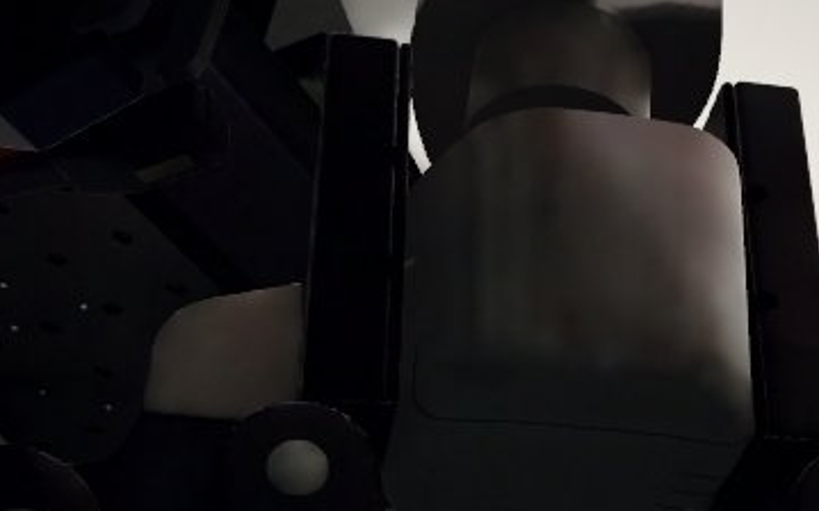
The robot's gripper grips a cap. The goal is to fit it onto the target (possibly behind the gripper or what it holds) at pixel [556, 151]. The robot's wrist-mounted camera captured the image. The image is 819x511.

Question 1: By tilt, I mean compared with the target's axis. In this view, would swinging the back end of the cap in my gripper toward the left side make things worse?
No
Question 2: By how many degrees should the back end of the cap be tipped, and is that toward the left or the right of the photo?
3°, toward the left.
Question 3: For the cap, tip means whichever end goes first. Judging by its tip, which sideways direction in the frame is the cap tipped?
Left
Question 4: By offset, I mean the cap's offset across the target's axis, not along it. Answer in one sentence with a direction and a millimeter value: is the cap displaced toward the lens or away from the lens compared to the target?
It is displaced 2.8 mm toward the lens.
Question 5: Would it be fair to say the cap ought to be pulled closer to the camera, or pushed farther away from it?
pushed
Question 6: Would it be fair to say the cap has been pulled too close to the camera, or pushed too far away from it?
pulled
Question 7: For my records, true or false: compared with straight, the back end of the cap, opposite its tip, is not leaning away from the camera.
False
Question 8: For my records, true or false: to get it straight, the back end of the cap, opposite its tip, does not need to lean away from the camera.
True
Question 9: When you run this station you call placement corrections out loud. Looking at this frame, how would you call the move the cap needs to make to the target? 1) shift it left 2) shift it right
1
